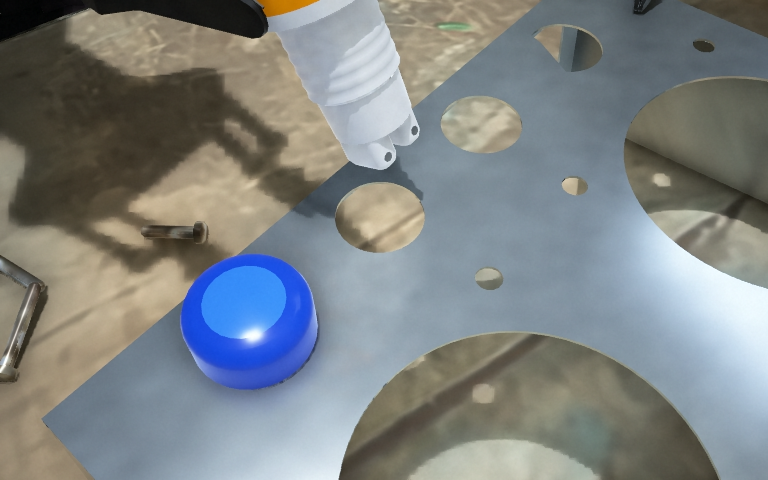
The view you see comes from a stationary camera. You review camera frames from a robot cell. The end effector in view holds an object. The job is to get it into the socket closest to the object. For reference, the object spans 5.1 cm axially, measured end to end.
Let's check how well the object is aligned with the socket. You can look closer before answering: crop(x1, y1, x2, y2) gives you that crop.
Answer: crop(160, 0, 610, 450)
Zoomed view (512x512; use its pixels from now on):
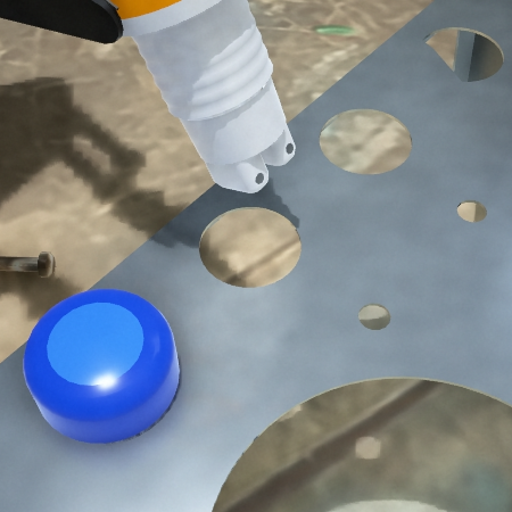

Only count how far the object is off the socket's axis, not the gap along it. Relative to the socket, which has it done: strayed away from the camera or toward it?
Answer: away

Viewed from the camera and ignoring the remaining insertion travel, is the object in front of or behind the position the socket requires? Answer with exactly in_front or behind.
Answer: behind

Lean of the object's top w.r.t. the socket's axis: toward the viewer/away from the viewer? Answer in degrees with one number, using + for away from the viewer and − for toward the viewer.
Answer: +14

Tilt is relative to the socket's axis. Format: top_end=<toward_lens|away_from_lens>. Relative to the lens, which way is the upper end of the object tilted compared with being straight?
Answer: top_end=away_from_lens

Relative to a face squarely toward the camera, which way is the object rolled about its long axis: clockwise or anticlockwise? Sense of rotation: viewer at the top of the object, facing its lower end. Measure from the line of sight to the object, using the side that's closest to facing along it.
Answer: anticlockwise

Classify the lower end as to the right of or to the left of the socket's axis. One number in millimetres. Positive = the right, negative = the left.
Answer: +2.1

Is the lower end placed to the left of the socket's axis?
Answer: no

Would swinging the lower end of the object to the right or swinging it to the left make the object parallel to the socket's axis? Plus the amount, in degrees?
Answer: 20° left

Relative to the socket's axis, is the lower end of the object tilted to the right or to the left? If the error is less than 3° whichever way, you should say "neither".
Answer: right

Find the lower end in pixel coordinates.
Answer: (258, 172)

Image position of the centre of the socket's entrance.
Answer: (250, 245)

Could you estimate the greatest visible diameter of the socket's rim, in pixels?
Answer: 102

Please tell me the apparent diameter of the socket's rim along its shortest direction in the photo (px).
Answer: 80

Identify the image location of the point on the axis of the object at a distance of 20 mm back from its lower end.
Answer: (219, 84)

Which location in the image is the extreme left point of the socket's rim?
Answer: (198, 247)

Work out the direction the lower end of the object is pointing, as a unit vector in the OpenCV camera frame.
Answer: [0.36, 0.71, 0.60]

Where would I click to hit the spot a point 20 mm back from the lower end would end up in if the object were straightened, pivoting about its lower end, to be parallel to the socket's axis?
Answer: (256, 93)

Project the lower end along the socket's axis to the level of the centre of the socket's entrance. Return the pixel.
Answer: (259, 231)

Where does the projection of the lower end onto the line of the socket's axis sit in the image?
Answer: (247, 187)

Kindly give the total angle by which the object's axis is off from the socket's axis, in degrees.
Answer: 24
